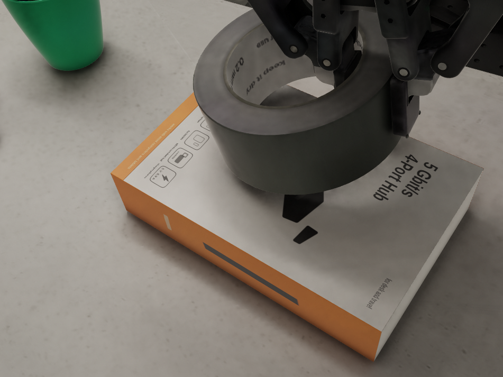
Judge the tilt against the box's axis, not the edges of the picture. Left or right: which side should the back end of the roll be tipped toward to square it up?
Right

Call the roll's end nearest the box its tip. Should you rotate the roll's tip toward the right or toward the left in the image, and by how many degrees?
Toward the left, 11°

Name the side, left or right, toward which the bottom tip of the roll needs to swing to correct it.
left

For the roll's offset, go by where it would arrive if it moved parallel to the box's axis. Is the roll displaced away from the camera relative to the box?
Yes

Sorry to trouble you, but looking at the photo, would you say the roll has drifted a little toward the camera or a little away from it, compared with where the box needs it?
away

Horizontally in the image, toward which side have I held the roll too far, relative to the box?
The right.
